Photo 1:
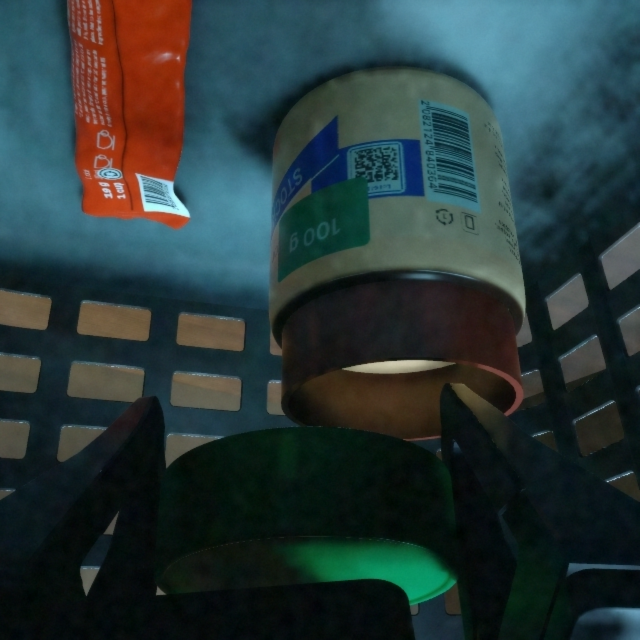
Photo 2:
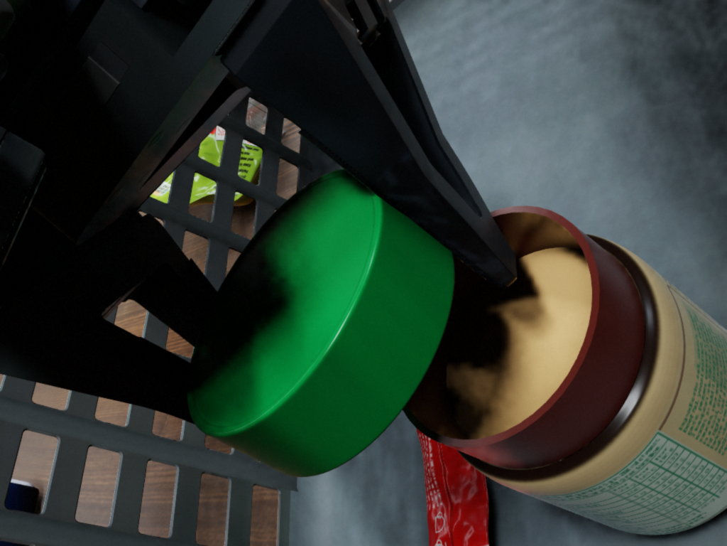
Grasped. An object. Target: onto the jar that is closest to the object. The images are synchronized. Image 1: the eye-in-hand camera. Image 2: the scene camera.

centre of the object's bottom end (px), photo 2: (346,337)
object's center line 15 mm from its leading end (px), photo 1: (307,555)
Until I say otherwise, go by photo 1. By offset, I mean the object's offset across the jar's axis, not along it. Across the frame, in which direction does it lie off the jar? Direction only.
left
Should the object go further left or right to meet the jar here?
right
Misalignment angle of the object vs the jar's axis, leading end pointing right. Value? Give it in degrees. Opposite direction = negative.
-1
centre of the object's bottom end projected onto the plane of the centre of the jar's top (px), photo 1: (307,401)
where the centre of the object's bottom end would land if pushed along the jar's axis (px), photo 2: (410,368)
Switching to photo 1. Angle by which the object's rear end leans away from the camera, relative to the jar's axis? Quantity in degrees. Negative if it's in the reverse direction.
-8
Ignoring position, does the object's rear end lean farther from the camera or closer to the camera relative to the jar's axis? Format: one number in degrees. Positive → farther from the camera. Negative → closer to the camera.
-8
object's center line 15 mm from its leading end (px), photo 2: (296,306)
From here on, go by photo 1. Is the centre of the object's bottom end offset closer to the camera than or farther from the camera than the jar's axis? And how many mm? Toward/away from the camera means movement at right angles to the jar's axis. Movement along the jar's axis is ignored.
4.2 mm closer
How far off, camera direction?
4.2 mm too close to the camera.
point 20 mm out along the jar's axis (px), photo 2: (425,286)
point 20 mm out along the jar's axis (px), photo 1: (405,486)
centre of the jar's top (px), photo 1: (400,405)
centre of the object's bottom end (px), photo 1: (306,489)
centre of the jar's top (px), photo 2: (483,320)
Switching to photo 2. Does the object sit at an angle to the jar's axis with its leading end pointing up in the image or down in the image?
down
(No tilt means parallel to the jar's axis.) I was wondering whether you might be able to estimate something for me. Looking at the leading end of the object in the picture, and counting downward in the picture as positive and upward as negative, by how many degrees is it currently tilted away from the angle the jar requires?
+5°
